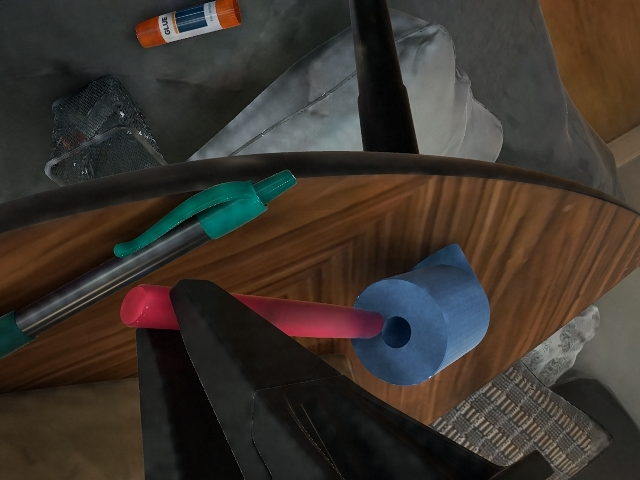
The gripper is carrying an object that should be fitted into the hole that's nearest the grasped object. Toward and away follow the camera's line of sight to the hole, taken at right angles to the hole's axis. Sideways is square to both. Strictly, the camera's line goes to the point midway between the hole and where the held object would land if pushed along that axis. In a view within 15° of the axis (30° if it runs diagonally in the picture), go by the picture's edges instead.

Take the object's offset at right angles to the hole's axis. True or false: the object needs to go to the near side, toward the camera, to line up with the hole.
True
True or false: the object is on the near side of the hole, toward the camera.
False
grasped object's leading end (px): x=375, y=323
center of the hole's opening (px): x=396, y=332
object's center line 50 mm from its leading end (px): x=274, y=315
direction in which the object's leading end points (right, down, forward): [0.60, 0.15, 0.79]
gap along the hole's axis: 1.7 mm
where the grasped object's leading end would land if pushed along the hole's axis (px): x=377, y=322
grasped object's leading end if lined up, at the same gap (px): x=394, y=333
